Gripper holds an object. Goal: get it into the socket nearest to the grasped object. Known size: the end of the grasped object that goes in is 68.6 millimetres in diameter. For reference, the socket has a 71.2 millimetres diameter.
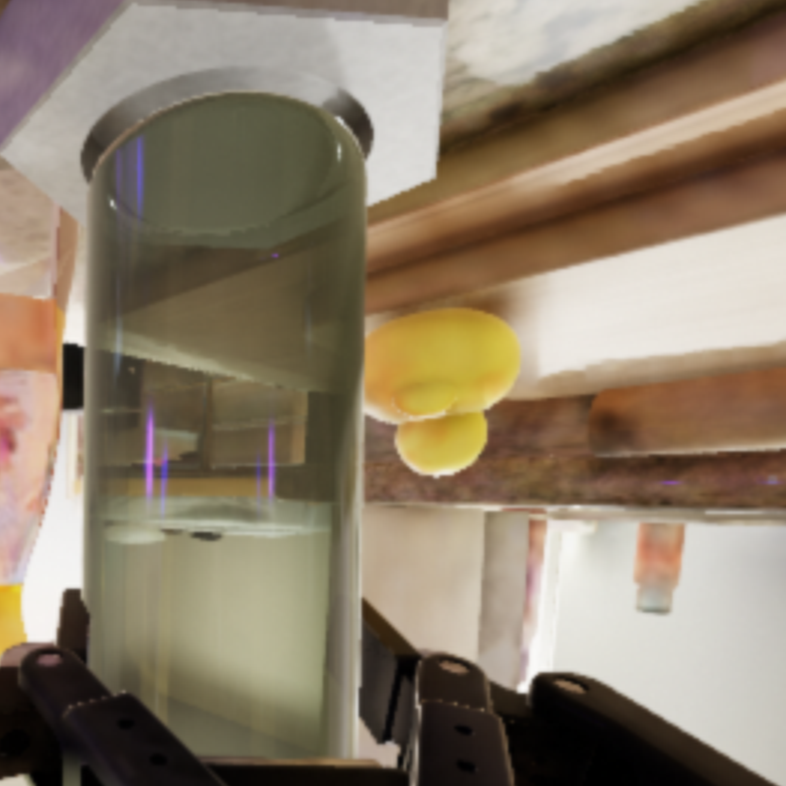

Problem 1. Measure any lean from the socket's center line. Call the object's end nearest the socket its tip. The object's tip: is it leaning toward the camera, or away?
away
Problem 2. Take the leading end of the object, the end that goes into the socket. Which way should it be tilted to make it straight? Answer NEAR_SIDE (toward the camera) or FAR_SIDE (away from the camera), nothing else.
NEAR_SIDE
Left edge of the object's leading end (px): (102, 187)
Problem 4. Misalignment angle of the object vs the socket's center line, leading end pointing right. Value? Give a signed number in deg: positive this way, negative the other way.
-1
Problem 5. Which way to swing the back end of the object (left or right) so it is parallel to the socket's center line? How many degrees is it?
Left, 1 deg
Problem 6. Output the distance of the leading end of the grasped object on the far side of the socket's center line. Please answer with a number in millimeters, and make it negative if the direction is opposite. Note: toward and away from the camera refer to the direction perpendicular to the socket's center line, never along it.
0.0
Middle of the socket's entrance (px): (220, 166)
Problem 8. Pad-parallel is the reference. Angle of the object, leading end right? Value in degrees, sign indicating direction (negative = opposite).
-1
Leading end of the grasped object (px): (221, 177)
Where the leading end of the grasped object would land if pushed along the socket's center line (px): (221, 166)
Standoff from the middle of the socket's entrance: 2.7 mm
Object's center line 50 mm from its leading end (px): (218, 374)
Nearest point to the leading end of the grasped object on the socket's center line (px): (220, 177)
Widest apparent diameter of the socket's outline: 293 px
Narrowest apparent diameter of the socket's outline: 160 px
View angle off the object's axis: 58 deg
